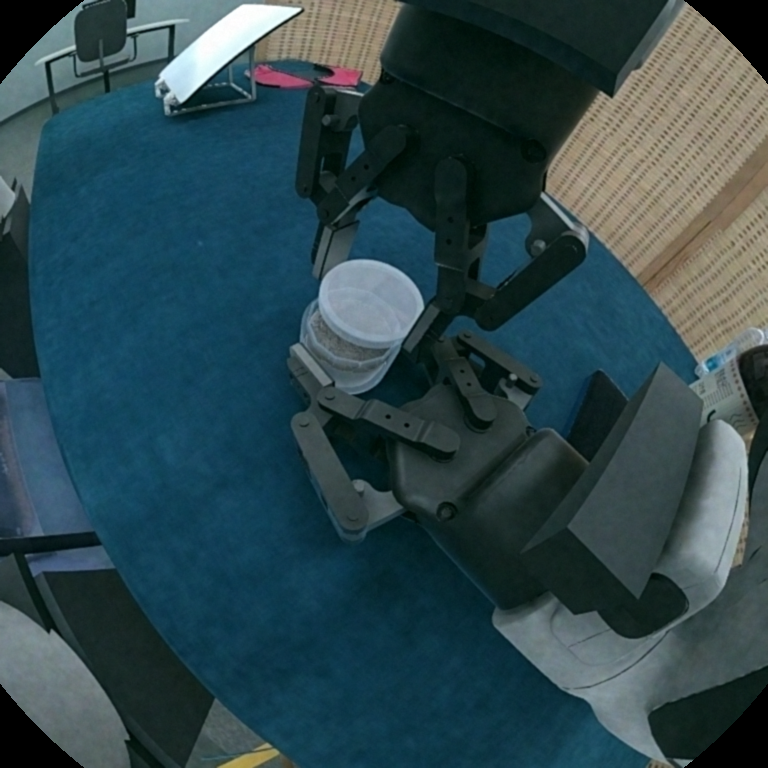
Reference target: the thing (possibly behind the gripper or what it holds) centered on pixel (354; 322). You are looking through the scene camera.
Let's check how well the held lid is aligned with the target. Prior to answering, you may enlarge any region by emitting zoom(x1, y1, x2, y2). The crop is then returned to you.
zoom(280, 190, 500, 410)
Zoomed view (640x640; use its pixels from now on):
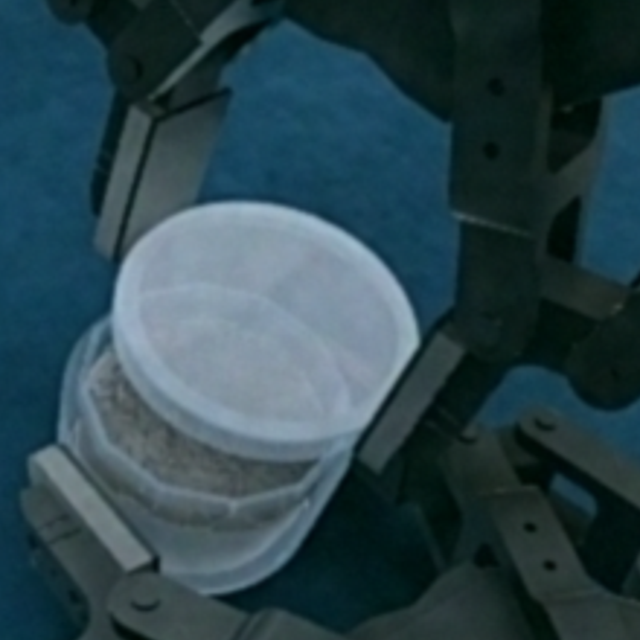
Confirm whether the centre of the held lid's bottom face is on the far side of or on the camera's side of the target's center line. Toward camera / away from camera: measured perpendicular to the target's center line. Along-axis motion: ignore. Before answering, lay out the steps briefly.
Bottom at (263, 331), target at (217, 385)
Gap along the axis ≈ 3.8 mm
Pushed straight on, it lands at (259, 343)
Its miss has a component of 53.3 px away from the camera
Scale that way ≈ 3.87 px/mm
Offset = 53.3 / 3.87 = 13.8 mm
Answer: far side
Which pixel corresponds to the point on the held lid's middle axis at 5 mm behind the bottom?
(269, 316)
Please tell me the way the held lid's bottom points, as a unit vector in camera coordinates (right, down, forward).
[-0.26, 0.42, 0.87]
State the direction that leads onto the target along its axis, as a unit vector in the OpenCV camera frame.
[-0.27, 0.44, 0.85]
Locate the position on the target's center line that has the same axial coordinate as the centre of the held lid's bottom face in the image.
(221, 373)
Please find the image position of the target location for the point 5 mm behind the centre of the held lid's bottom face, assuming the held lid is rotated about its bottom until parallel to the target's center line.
(269, 315)
